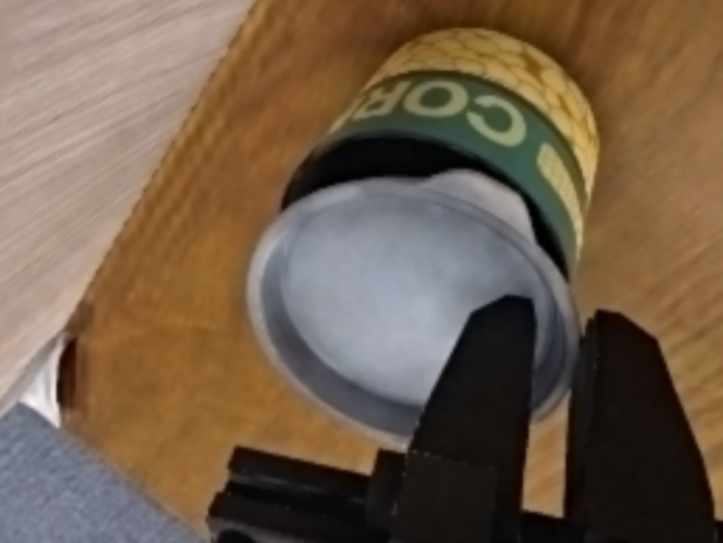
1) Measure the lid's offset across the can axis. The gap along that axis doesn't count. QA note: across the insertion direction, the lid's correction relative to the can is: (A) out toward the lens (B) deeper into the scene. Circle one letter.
A
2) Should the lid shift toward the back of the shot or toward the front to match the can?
Toward the front
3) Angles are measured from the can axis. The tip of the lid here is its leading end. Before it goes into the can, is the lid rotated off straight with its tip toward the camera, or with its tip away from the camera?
It's rotated with its tip away from the camera.
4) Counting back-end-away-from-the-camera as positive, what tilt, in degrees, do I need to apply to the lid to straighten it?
3 degrees
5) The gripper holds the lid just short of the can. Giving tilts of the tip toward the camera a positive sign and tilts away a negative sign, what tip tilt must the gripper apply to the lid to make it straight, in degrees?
+3°
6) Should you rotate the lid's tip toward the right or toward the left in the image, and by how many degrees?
Toward the right, 5°
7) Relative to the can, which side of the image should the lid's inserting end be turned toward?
Right
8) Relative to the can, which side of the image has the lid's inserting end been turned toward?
Left
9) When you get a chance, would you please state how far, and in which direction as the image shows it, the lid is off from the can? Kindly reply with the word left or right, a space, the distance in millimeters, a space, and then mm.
right 2.7 mm
